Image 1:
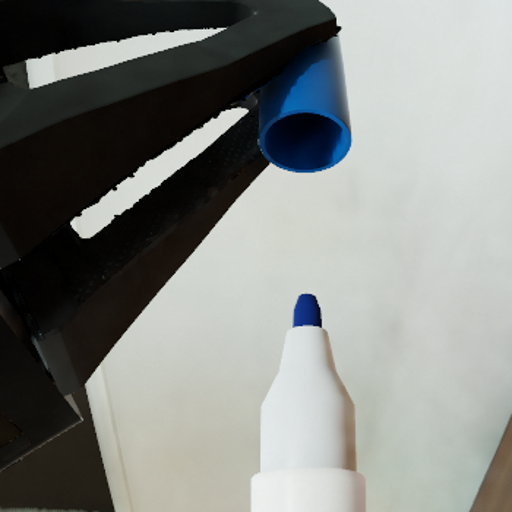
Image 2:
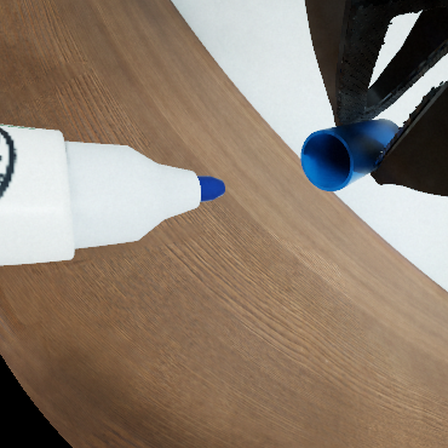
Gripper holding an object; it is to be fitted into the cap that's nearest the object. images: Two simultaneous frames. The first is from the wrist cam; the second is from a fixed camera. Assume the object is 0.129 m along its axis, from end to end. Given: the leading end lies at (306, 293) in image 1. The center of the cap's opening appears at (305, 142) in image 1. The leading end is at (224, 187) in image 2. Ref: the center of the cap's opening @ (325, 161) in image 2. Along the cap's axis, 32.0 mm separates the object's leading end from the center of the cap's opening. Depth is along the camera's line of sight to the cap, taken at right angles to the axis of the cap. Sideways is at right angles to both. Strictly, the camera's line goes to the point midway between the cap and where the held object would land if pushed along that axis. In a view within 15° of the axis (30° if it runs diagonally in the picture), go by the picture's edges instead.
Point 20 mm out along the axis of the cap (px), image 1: (307, 225)
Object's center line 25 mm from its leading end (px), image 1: (308, 459)
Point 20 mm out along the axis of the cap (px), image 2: (273, 180)
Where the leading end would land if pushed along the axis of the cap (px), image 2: (322, 155)
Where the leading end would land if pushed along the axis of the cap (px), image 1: (303, 149)
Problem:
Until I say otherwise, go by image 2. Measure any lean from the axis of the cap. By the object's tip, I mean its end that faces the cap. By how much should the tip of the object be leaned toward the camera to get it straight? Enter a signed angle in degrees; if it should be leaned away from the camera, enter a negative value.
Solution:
-4°
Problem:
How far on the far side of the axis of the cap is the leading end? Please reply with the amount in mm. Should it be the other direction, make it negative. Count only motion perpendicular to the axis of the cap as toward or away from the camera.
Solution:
0
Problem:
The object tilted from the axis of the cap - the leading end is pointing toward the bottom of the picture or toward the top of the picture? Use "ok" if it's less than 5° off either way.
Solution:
Down
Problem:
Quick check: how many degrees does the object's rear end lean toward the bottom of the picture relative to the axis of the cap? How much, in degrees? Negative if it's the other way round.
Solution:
-10
